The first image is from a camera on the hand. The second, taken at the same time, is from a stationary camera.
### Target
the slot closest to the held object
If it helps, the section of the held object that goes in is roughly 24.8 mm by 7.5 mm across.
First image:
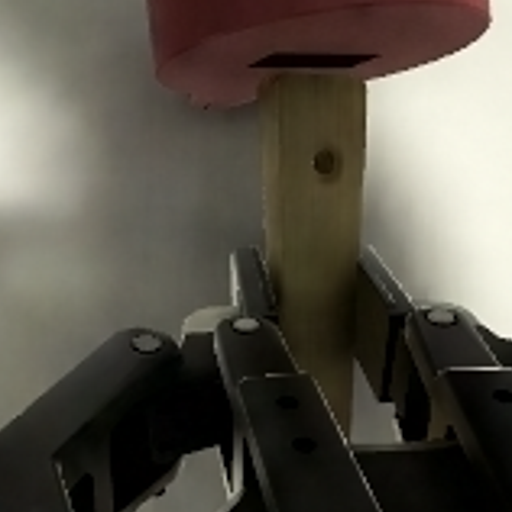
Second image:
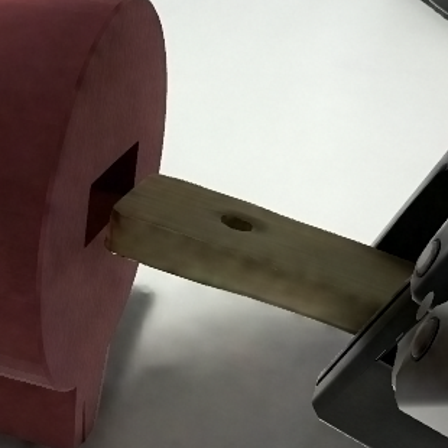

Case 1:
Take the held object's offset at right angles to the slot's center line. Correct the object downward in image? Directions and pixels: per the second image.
No

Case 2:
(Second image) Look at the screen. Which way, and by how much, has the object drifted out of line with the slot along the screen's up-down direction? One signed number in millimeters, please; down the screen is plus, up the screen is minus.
+2 mm

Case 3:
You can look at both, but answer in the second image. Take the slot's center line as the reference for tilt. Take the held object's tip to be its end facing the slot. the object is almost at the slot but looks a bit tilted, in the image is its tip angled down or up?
its tip is angled up.

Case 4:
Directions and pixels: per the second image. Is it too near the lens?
No

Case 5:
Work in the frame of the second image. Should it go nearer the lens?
Yes

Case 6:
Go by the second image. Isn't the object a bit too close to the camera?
No
